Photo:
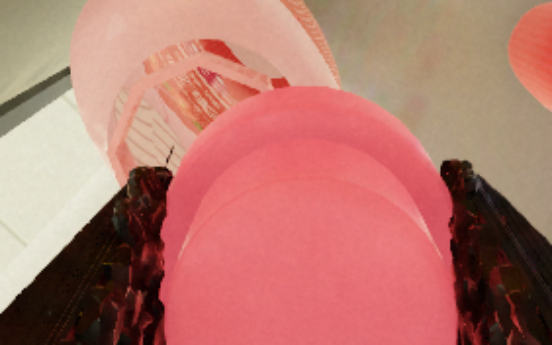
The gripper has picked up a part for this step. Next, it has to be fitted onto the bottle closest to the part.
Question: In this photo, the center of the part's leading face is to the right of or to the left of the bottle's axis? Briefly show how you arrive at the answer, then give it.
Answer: Leading end at (306, 227), bottle at (200, 151)
Gap along the axis ≈ 26.0 mm
Pushed straight on, it lands at (301, 168)
Its miss has a component of 102.5 px to the right
Scale that way ≈ 6.18 px/mm
Offset = 102.5 / 6.18 = 16.6 mm
Answer: right
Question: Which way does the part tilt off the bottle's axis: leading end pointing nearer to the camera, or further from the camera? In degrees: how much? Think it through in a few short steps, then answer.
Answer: Leading end at (306, 227)
20 mm back along its center line: (309, 295)
If it were straight, that would be at (312, 299)
The difference has a component of 3.7 px nearer to the camera
At about 9.71 px/mm, that's 3.7 / 9.71 = 0.4 mm
Its tail end leans asin(0.4 / 20) = 1° that way, so its leading end points further from the camera
Answer: further, 1 degree
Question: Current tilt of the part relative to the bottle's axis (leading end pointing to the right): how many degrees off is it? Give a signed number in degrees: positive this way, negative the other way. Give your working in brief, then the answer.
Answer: Leading end at (306, 227)
20 mm back along its center line: (309, 295)
If it were straight, that would be at (312, 299)
The difference has a component of 3.7 px to the left
At about 9.77 px/mm, that's 3.7 / 9.77 = 0.4 mm
Its tail end leans asin(0.4 / 20) = 1° that way, so its leading end points to the right
Answer: 1
